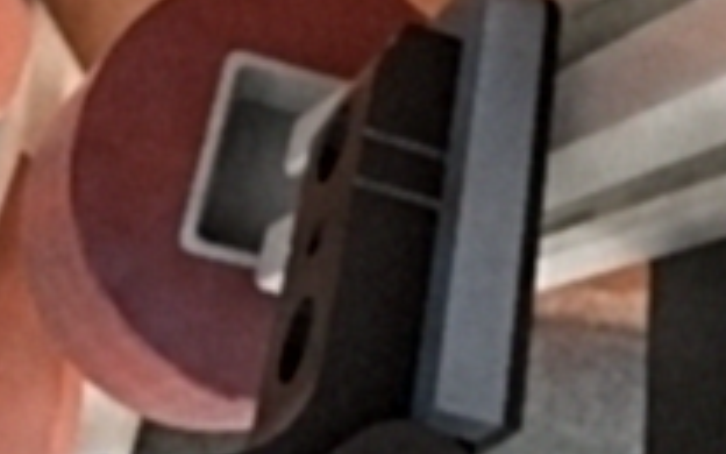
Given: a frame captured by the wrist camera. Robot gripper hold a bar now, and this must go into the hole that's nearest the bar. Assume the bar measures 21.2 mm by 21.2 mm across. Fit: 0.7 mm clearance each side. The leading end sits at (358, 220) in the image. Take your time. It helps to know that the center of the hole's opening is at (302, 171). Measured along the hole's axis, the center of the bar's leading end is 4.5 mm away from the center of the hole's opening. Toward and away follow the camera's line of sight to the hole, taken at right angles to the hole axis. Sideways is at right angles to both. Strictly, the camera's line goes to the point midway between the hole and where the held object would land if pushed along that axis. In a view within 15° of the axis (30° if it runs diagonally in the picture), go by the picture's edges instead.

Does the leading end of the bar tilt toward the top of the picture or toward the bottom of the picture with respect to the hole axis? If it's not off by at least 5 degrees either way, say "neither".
neither
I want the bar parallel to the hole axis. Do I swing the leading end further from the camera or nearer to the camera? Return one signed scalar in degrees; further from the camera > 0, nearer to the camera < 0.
-1
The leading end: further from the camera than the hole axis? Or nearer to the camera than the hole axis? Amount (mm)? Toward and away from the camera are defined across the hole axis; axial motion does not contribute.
1.6 mm further
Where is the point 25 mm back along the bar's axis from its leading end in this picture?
(435, 184)
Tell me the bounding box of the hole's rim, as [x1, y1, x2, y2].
[192, 61, 402, 282]
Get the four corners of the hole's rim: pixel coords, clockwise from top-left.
(237, 61), (402, 109), (367, 282), (192, 239)
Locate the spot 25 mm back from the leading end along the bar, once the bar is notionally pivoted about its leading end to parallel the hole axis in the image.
(438, 178)
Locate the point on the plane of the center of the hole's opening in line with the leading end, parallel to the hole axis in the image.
(345, 226)
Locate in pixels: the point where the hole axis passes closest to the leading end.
(314, 163)
